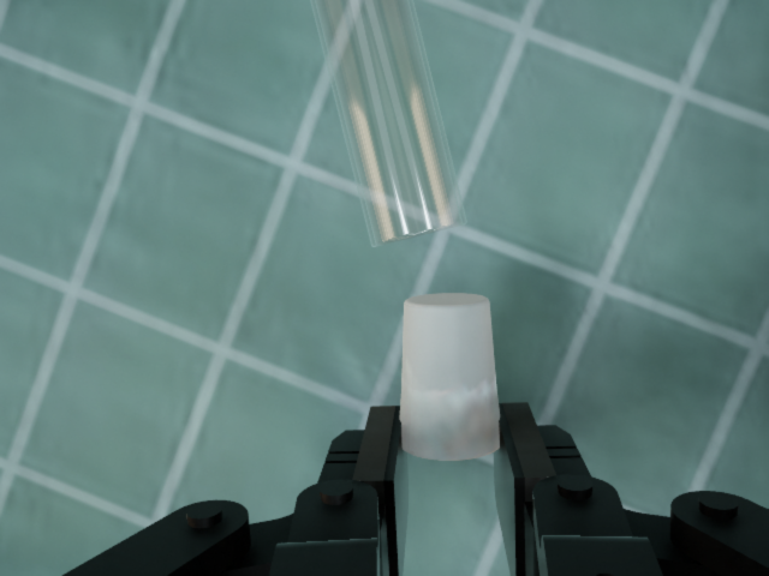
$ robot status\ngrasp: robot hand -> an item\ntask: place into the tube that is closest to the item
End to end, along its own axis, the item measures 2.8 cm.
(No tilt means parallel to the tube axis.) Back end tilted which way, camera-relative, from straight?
Away from the camera.
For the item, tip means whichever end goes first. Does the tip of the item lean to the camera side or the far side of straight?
It leans to the camera side, by 4°.
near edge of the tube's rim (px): (419, 235)
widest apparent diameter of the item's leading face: 86 px
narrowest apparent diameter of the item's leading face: 13 px
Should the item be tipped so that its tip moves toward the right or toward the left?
Its tip should move toward the left.
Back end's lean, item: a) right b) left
b
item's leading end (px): (446, 298)
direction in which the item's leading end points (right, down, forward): [-0.04, -0.99, -0.13]
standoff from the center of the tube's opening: 12.7 mm
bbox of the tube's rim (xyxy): [376, 224, 463, 246]
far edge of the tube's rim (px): (419, 235)
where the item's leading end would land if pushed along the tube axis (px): (430, 232)
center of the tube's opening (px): (419, 235)
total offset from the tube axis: 12.7 mm
